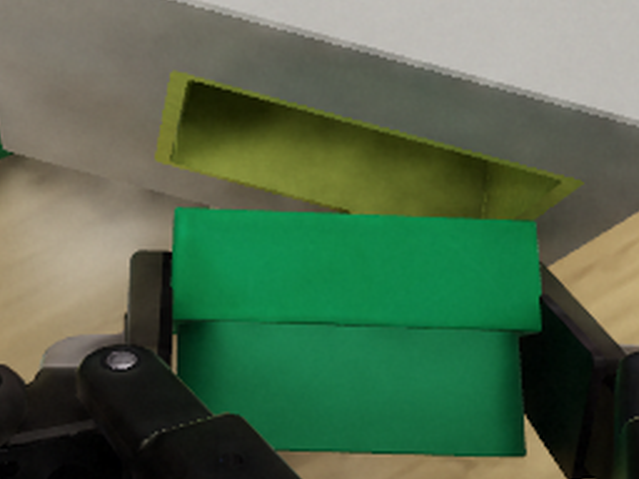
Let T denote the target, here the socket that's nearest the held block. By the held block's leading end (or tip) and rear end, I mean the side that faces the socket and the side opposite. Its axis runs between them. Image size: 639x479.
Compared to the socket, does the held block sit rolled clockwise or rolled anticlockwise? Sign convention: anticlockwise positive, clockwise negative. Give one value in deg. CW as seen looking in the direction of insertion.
4

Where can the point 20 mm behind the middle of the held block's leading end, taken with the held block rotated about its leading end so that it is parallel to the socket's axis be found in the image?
(321, 333)

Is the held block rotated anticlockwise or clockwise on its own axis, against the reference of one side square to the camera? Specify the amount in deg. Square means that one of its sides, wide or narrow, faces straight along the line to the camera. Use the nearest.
11° clockwise

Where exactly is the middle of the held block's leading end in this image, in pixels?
(340, 231)

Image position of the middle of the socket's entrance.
(348, 170)

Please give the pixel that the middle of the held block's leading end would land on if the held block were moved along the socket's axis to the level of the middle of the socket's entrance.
(349, 179)

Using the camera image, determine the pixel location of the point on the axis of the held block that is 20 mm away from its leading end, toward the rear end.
(341, 339)

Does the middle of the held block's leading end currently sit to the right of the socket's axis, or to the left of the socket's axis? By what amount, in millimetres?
1 mm right

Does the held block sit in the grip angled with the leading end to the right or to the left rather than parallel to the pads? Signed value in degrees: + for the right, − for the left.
1

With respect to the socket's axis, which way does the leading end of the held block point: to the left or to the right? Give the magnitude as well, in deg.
11° left

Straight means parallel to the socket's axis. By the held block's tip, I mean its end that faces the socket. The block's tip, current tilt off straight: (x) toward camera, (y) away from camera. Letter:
x

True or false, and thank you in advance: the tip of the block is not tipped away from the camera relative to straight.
True

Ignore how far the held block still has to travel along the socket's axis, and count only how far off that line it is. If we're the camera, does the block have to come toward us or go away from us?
toward us

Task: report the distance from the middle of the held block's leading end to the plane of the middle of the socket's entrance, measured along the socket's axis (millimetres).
11

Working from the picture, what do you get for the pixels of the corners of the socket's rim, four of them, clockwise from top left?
(187, 78), (563, 180), (479, 245), (169, 162)
